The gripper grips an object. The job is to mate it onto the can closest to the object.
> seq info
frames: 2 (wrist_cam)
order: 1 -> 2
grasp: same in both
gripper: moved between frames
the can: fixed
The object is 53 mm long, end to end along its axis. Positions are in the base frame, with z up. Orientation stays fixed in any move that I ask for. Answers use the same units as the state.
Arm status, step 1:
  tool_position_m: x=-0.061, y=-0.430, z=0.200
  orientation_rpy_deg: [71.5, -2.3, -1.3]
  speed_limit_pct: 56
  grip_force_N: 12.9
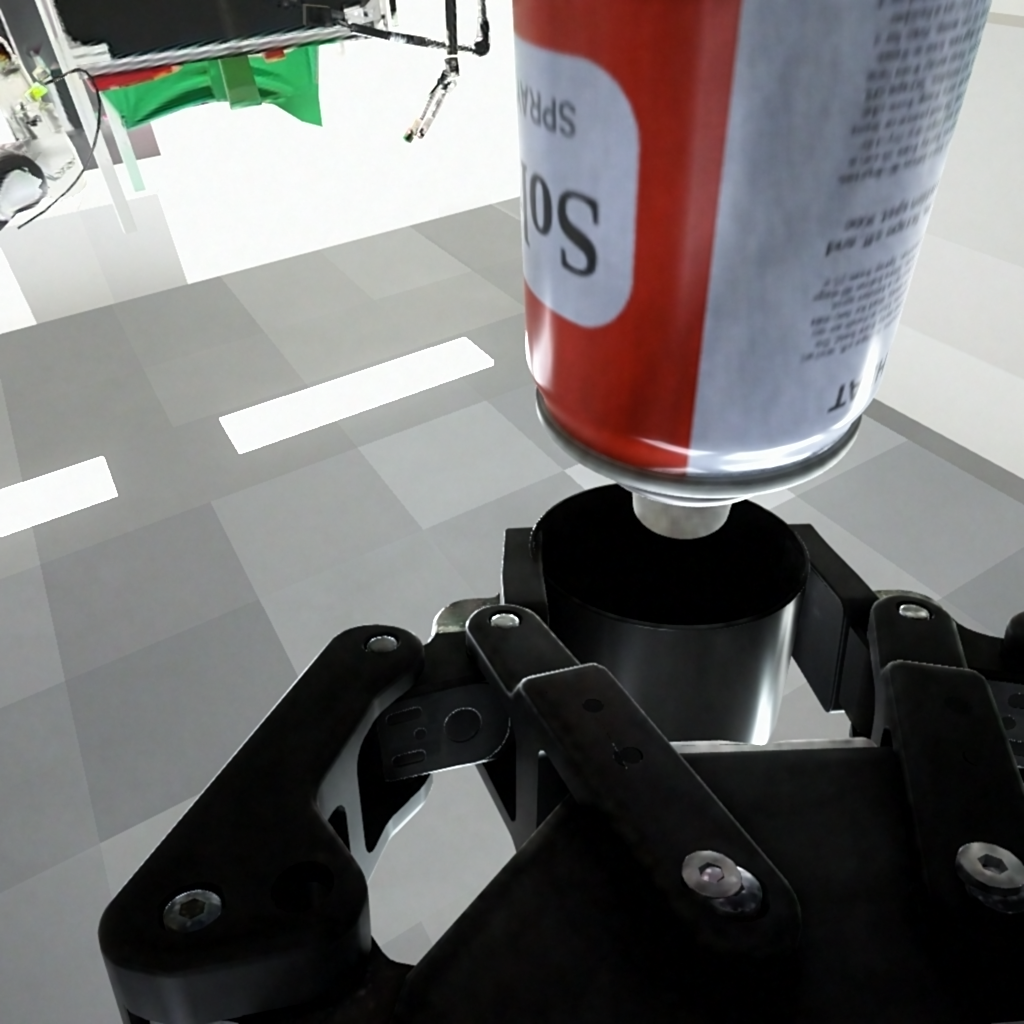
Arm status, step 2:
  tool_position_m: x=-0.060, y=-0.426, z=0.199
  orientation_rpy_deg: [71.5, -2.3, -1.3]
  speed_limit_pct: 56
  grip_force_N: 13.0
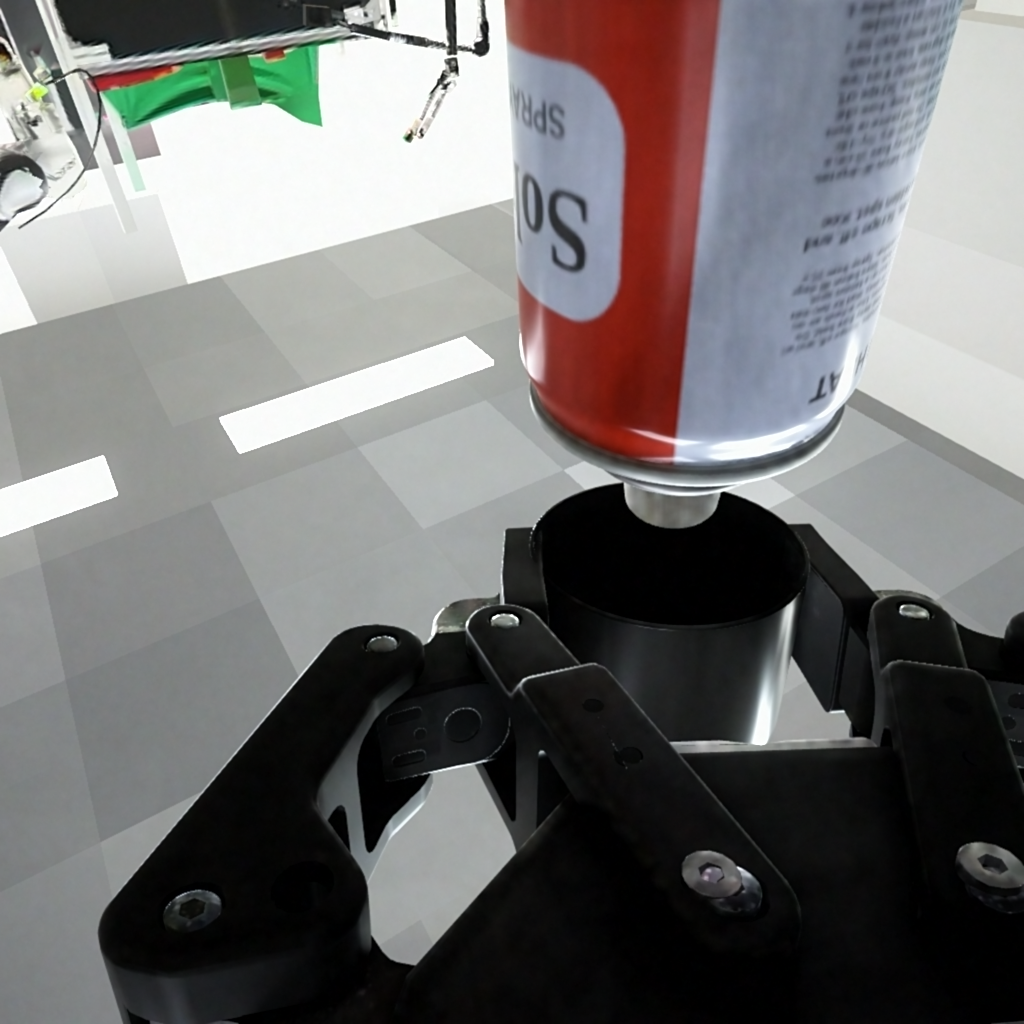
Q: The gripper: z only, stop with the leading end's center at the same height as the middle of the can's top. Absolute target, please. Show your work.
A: Now at x=-0.060, y=-0.426, z=0.199
Move by x=0.000, y=0.000, z=-0.011
x: -0.060 + 0.000 = -0.060
y: -0.426 + 0.000 = -0.426
z: 0.199 - 0.011 = 0.188
Answer: x=-0.060, y=-0.426, z=0.188
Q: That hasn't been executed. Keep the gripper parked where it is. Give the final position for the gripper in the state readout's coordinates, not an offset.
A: x=-0.060, y=-0.426, z=0.199
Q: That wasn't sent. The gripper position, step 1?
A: x=-0.061, y=-0.430, z=0.200
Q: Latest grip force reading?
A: 13.0 N
